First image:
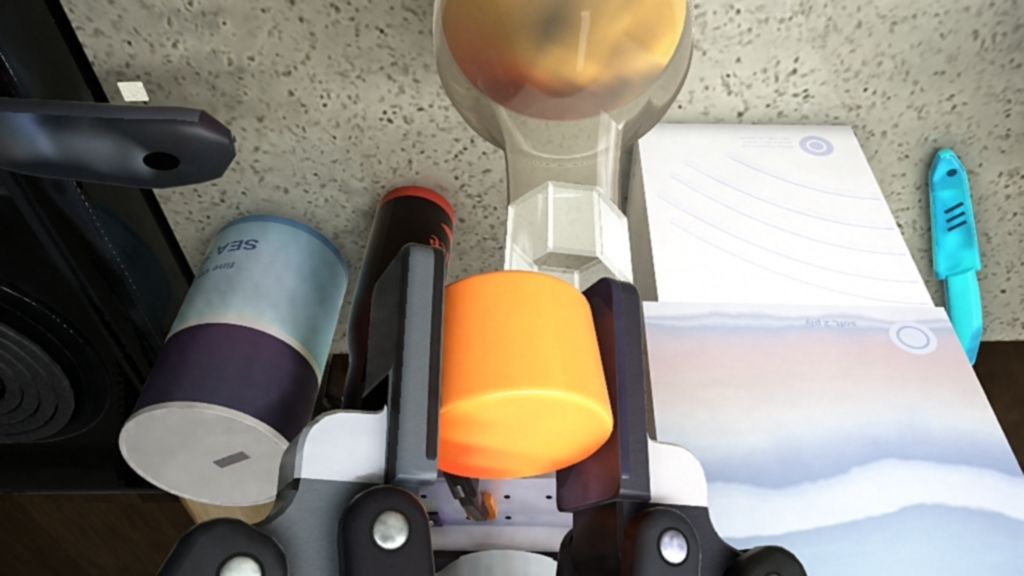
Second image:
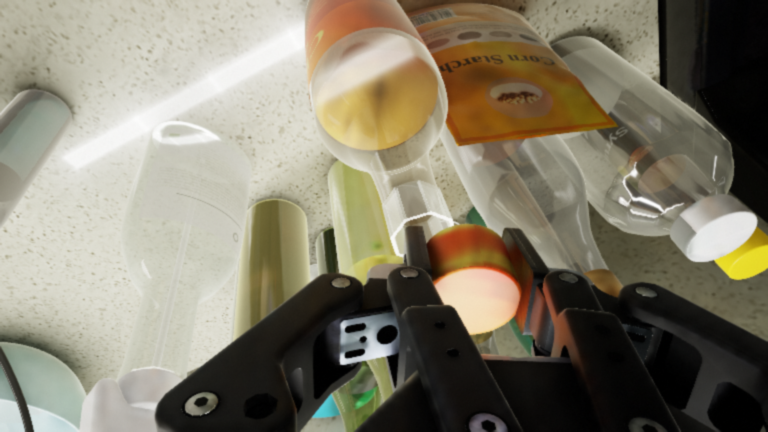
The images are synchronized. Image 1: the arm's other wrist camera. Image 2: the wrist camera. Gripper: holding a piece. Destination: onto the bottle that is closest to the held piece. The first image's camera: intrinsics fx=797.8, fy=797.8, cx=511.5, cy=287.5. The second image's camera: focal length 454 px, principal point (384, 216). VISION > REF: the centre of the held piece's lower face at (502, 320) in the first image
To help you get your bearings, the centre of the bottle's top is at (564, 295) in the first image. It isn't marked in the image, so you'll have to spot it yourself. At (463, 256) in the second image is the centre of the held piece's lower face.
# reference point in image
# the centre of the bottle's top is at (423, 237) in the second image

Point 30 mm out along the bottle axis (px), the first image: (565, 428)
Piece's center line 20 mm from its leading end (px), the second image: (471, 297)
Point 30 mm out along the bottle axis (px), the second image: (445, 301)
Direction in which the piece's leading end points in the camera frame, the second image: [0.02, -0.58, 0.82]
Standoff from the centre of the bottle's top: 11 mm
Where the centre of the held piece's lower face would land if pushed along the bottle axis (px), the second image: (454, 235)
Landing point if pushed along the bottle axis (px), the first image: (505, 275)
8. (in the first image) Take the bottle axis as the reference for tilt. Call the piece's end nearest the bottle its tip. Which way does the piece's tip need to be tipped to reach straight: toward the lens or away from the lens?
Away from the lens, by 10°.
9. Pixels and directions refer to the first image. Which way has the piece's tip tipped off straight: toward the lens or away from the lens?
Toward the lens, by 10°.
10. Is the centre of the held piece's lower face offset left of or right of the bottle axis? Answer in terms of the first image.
Left
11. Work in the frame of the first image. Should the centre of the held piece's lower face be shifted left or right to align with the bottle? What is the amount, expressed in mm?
Right, 11 mm
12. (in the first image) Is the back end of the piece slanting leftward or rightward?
It slants rightward.
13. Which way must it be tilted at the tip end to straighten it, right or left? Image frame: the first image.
right
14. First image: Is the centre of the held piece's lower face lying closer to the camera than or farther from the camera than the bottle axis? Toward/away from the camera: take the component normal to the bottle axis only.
Closer
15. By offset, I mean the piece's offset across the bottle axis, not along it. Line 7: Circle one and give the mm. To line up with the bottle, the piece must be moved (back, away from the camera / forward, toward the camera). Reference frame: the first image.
Back, away from the camera, 5 mm
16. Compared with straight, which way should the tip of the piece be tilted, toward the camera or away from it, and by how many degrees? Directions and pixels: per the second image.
Toward the camera, 10°
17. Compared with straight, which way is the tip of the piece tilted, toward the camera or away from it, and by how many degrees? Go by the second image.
Away from the camera, 10°
